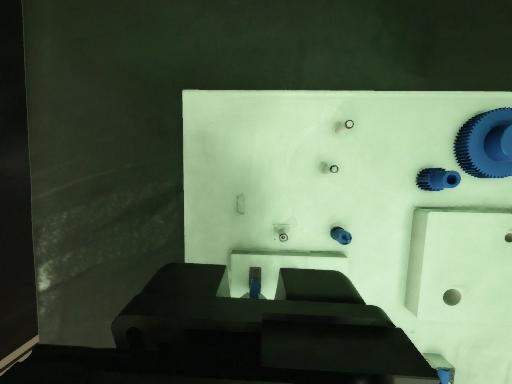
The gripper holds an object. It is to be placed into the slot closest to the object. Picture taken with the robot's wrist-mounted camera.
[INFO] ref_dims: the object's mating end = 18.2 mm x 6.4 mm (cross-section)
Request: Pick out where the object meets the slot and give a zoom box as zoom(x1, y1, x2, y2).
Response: zoom(200, 240, 300, 340)
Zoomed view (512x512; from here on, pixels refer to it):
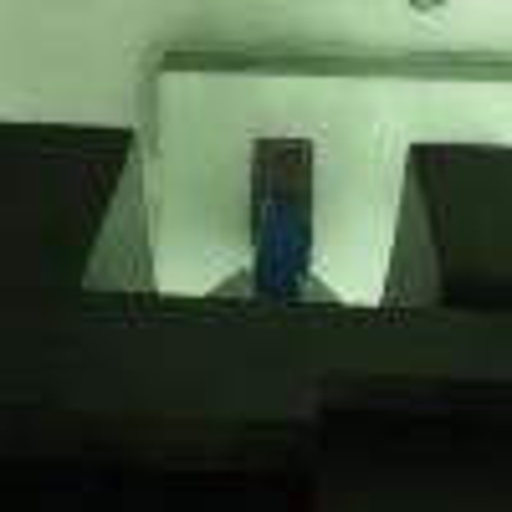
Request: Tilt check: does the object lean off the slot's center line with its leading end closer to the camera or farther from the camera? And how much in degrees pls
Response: 1° closer
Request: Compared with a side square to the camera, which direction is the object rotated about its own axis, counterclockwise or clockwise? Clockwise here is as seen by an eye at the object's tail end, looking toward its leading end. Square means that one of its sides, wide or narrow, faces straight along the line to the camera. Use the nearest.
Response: clockwise
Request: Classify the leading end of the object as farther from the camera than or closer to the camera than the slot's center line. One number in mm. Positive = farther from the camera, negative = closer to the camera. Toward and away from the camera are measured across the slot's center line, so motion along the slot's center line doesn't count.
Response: +6
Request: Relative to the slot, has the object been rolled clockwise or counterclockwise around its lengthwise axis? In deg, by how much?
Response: 9° clockwise
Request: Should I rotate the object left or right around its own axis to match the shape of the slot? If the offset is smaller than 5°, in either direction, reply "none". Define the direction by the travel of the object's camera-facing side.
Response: left
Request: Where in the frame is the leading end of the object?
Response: [278, 235]
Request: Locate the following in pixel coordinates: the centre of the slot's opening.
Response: [282, 195]
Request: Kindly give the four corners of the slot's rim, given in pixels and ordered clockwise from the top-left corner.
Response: [264, 147], [301, 149], [299, 243], [262, 242]
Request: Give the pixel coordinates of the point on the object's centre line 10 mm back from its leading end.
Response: [276, 274]
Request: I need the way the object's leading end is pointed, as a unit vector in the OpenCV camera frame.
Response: [0.02, -0.09, 1.00]
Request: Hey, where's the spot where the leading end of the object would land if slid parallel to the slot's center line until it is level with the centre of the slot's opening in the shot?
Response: [278, 222]
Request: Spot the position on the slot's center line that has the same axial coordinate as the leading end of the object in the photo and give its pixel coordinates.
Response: [281, 208]
